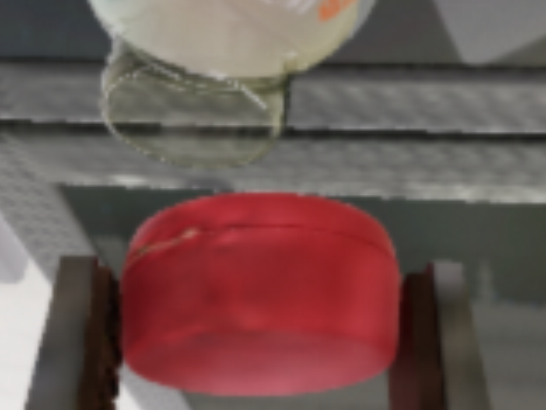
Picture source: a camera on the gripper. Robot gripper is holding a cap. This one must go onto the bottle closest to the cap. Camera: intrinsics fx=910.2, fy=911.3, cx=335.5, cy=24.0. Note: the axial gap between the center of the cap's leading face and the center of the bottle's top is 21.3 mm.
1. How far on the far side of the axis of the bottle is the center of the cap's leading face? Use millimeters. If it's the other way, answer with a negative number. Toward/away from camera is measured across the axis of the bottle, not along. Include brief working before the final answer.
Leading end at (262, 240), bottle at (189, 122)
Gap along the axis ≈ 21.3 mm
Pushed straight on, it lands at (281, 120)
Its miss has a component of 18.1 px towards the camera
Scale that way ≈ 3.38 px/mm
Offset = 18.1 / 3.38 = 5.4 mm
Final answer: -5.4
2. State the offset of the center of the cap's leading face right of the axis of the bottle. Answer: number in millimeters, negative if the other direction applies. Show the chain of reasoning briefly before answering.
Leading end at (262, 240), bottle at (189, 122)
Gap along the axis ≈ 21.3 mm
Pushed straight on, it lands at (281, 120)
Its miss has a component of 89.4 px right
Scale that way ≈ 6.15 px/mm
Offset = 89.4 / 6.15 = 14.5 mm
Final answer: +14.5
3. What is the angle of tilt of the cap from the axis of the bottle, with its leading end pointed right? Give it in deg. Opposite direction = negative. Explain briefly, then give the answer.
Leading end at (262, 240)
10 mm back along its center line: (261, 308)
If it were straight, that would be at (252, 306)
The difference has a component of 9.6 px right
At about 7.14 px/mm, that's 9.6 / 7.14 = 1.3 mm
Its tail end leans asin(1.3 / 10) = 7° that way, so its leading end points left
Final answer: -7
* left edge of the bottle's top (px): (98, 105)
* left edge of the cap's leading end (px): (132, 235)
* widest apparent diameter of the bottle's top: 182 px
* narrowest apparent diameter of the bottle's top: 97 px
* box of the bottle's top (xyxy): [100, 66, 278, 170]
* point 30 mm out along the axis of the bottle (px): (149, 295)
